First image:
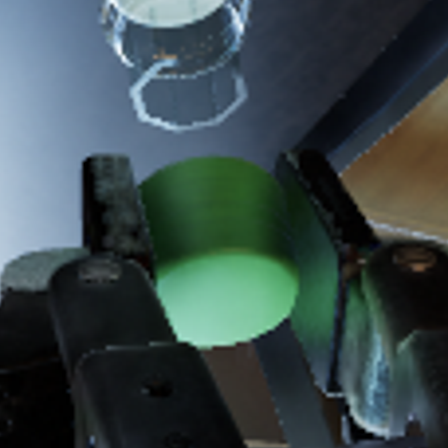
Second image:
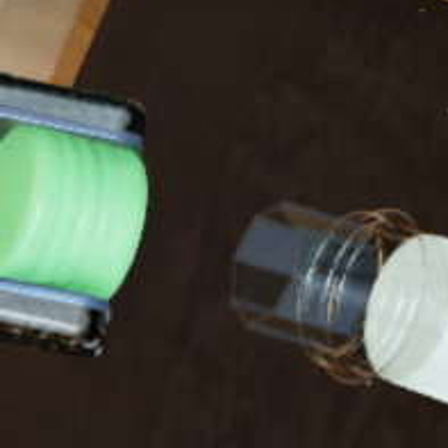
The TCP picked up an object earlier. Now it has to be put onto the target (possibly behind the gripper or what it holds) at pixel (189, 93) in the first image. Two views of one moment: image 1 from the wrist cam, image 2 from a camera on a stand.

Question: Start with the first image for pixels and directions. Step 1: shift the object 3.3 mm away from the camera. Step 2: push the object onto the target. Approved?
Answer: Not yet. Tilt the object's rear end 6° away from the camera, pivoting on its leading end. Then make that move, and slide it straight on.
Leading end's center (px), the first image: x=204, y=209
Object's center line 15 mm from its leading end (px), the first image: x=216, y=287
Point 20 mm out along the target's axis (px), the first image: x=204, y=189
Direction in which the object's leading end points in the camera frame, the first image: [-0.04, -0.72, 0.70]
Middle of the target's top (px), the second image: x=265, y=264
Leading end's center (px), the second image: x=109, y=229
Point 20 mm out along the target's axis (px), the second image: x=155, y=231
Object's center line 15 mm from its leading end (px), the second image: x=18, y=205
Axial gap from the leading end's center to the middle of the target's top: 26.0 mm
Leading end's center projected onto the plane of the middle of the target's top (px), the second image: x=252, y=271
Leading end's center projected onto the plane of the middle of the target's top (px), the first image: x=184, y=81
